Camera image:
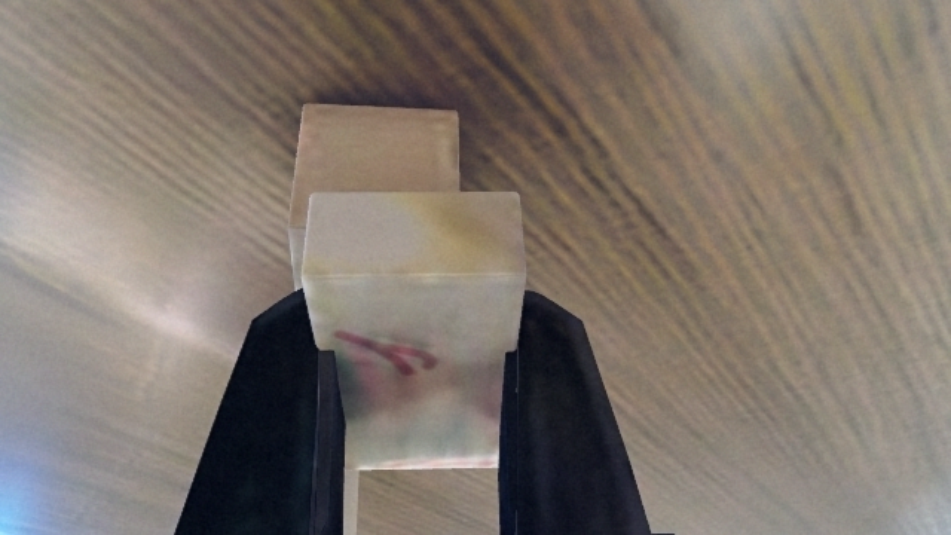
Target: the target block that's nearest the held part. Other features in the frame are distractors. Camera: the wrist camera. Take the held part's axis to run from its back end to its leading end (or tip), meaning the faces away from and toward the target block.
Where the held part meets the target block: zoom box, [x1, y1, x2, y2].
[190, 45, 680, 535]
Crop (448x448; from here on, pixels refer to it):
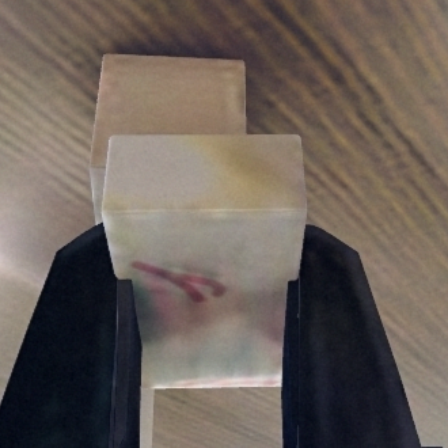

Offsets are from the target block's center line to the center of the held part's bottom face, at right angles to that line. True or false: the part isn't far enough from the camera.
True

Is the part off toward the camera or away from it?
toward

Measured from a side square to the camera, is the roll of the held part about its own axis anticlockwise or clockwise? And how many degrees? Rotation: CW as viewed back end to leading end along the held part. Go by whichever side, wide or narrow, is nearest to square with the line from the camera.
Anticlockwise, 1.3°

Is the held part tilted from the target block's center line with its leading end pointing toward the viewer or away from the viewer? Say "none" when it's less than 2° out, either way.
none

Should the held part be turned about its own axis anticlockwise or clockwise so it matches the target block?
Clockwise

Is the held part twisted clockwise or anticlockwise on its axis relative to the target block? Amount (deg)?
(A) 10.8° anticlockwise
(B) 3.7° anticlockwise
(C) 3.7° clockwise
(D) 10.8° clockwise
B

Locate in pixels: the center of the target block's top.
[168, 215]

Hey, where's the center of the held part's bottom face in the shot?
[209, 243]

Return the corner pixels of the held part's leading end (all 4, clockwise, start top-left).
[108, 132], [301, 132], [280, 320], [143, 322]

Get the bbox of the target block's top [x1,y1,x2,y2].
[86, 166, 248, 256]

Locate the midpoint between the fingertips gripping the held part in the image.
[208, 269]

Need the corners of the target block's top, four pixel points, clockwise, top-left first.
[86, 166], [248, 172], [236, 256], [98, 252]

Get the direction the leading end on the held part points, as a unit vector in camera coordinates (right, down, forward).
[-0.04, -0.80, 0.60]

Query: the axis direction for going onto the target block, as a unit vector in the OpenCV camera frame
[-0.03, -0.81, 0.58]

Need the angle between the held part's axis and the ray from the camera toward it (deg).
56.0°

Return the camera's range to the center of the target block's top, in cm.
15.2 cm

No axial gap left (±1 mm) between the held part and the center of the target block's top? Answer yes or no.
No

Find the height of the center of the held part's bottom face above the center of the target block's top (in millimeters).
10 mm

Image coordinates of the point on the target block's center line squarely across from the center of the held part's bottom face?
[166, 259]

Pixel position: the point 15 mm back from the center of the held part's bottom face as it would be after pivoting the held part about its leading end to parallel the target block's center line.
[208, 317]

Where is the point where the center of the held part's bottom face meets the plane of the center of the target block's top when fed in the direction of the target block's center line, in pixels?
[209, 198]

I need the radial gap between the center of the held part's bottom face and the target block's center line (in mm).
10 mm
